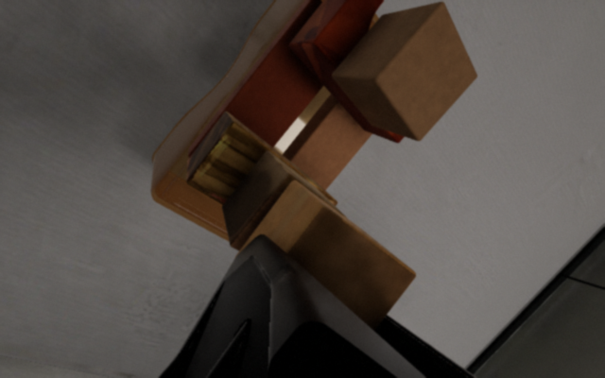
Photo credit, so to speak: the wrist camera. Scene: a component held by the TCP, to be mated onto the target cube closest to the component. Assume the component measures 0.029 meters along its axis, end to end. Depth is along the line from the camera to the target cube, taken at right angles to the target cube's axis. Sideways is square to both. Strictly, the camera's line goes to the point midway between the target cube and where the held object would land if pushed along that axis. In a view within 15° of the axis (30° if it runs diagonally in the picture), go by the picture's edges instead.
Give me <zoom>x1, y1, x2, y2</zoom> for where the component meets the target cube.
<zoom>150, 110, 390, 350</zoom>
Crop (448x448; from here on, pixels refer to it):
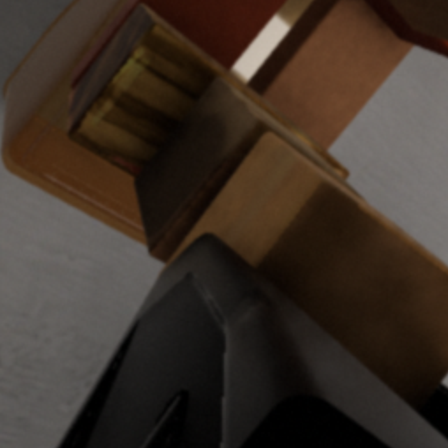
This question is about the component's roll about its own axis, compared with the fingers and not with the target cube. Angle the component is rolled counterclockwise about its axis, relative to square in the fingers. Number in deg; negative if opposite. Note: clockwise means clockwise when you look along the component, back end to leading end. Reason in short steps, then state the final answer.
Across its leading end, its midline runs from (228, 319) to (335, 178)
Square in the fingers, that would run from (230, 320) to (334, 178)
So it's rolled about 1° clockwise
Answer: -1
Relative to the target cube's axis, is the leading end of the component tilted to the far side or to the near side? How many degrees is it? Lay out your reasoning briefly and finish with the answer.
If it were straight, the component would be seen about 39° from end-on
It's seen about 27° from end-on
Its back end leans 39 - 27 = 12° to the near side, so its leading end points to the far side
Answer: 12 degrees to the far side
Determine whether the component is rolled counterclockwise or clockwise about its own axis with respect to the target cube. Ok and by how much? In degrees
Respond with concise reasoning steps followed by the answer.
Across its leading end, its midline runs from (228, 319) to (335, 178)
Matched to the target cube, that would run from (227, 318) to (336, 180)
So it's rolled about 1° counterclockwise
Answer: 1 degree counterclockwise
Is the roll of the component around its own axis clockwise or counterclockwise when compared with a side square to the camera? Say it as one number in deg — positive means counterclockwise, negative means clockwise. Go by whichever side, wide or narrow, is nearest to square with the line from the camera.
+24
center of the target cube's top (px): (266, 229)
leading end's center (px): (281, 249)
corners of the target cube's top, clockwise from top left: (259, 118), (372, 205), (272, 322), (145, 257)
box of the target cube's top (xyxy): [145, 118, 372, 322]
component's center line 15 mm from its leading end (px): (306, 292)
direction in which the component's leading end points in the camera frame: [-0.23, -0.21, 0.95]
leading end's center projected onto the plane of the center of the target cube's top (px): (269, 230)
